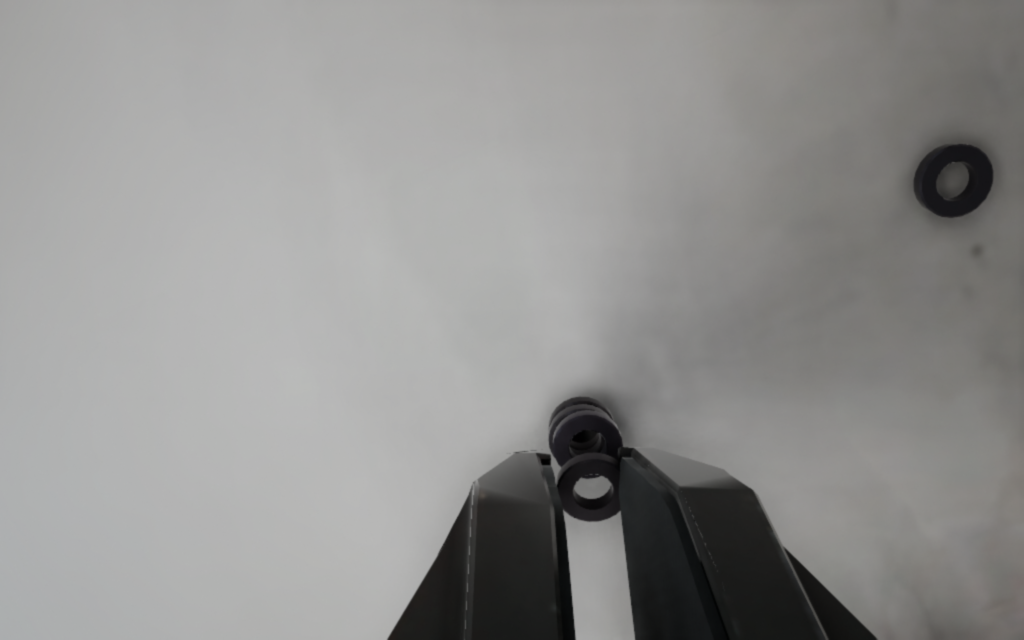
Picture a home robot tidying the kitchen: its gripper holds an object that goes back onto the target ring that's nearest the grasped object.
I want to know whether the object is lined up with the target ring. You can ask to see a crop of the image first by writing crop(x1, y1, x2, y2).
crop(510, 350, 710, 550)
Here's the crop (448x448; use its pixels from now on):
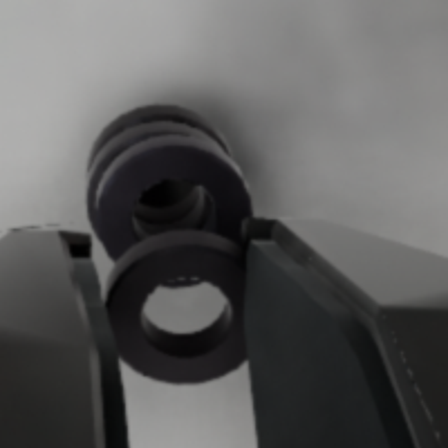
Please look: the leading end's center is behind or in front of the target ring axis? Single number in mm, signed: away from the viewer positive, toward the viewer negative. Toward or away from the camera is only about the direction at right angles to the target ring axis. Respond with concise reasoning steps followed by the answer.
Leading end at [183, 297], target ring at [174, 219]
Gap along the axis ≈ 5.2 mm
Pushed straight on, it lands at [176, 257]
Its miss has a component of 37.1 px away from the viewer
Scale that way ≈ 15.01 px/mm
Offset = 37.1 / 15.01 = 2.5 mm
So: 2.5
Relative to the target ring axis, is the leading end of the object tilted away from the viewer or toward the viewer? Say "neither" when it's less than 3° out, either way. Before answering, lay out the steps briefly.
Leading end at [183, 297]
10 mm back along its center line: [198, 401]
If it were straight, that would be at [198, 386]
The difference has a component of 15.4 px away from the viewer
At about 16.7 px/mm, that's 15.4 / 16.7 = 0.9 mm
Its tail end leans asin(0.9 / 10) = 5° that way, so its leading end points toward the viewer
So: toward
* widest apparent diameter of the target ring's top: 157 px
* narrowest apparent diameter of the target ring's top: 142 px
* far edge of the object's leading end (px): [195, 365]
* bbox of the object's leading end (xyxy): [102, 226, 264, 365]
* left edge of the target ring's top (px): [96, 232]
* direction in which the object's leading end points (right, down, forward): [0.01, -0.37, 0.93]
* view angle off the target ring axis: 26°
